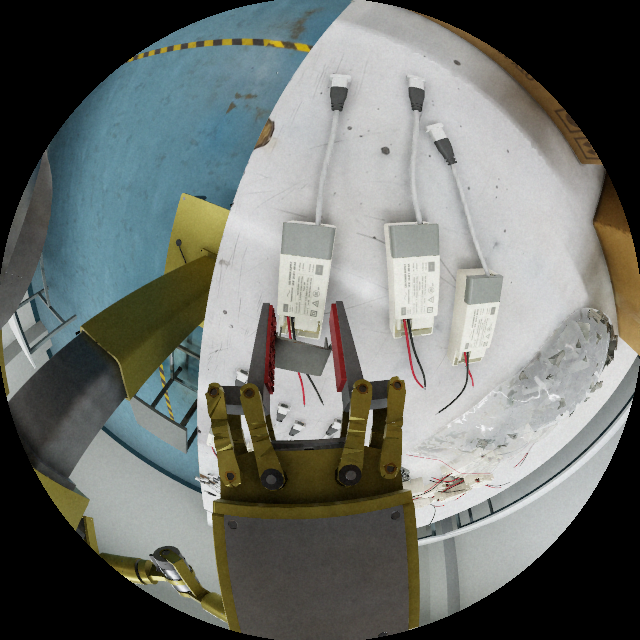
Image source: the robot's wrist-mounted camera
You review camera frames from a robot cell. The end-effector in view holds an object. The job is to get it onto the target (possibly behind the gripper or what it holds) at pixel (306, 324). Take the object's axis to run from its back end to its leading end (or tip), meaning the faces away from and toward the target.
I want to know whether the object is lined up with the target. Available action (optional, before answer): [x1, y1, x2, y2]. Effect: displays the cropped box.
[240, 280, 340, 380]
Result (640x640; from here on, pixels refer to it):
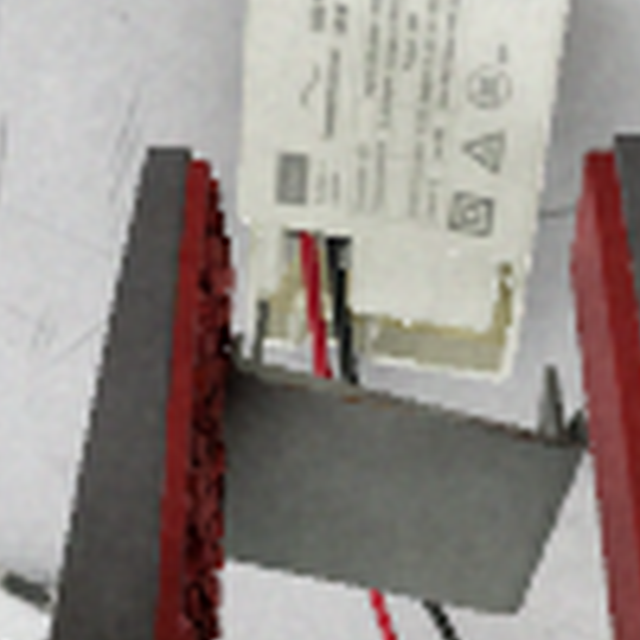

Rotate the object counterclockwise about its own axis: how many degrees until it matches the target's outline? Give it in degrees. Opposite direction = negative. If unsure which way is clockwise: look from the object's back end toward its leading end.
11.3

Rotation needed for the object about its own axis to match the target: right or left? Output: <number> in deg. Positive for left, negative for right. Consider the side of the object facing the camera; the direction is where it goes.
11.3

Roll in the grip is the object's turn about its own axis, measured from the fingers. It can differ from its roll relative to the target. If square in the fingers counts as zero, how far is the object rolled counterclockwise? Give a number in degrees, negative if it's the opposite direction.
-16.7

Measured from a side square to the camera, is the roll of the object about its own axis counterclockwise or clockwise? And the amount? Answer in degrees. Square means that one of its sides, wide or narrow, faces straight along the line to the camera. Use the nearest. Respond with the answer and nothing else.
15.4° clockwise

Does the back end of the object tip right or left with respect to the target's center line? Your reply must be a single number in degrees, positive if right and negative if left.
9.1

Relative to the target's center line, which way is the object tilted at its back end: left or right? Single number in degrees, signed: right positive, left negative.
9.1

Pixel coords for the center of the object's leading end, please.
[386, 410]

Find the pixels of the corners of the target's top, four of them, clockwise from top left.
[354, 231], [500, 252], [491, 333], [349, 312]

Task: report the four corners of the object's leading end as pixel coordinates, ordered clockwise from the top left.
[260, 297], [557, 367], [502, 511], [221, 450]

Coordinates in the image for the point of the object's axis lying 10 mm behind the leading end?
[387, 458]

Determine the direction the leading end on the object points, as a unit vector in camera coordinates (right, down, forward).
[-0.08, -0.45, 0.89]

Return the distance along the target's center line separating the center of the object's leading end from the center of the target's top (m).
0.0308

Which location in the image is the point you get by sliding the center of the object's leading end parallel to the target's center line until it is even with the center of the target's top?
[424, 283]
